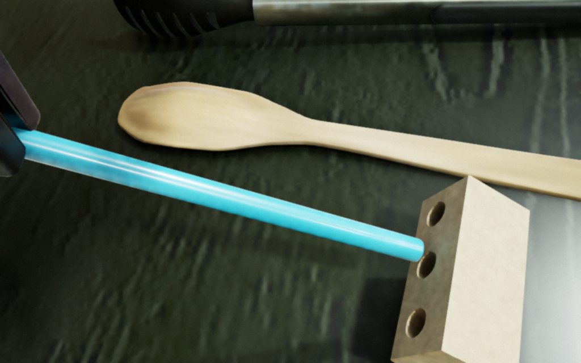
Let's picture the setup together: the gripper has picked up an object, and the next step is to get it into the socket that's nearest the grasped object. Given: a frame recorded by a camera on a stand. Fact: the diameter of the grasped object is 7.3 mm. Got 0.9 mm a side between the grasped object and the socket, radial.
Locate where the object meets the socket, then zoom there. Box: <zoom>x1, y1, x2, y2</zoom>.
<zoom>330, 170, 480, 320</zoom>
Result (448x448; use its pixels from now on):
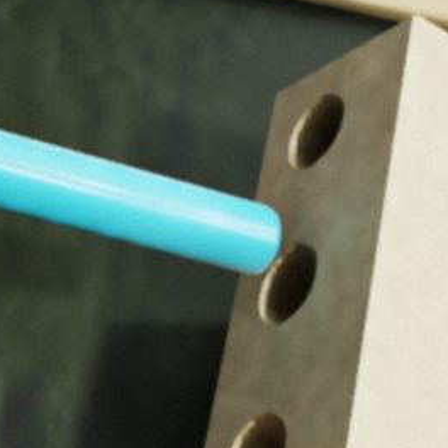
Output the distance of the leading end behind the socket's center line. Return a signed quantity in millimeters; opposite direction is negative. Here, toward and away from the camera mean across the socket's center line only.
2.8
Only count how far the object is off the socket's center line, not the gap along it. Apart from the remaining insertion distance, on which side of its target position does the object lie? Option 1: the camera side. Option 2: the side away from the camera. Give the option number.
2
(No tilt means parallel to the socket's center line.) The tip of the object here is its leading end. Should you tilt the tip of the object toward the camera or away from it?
toward
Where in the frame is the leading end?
(264, 241)
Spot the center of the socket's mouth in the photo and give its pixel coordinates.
(287, 283)
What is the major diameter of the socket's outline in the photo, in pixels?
88
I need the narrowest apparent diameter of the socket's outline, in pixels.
46
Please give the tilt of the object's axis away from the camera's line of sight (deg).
58
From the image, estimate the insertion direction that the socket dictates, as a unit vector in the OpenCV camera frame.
[0.86, 0.46, 0.21]
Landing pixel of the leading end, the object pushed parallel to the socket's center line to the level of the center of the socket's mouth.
(287, 254)
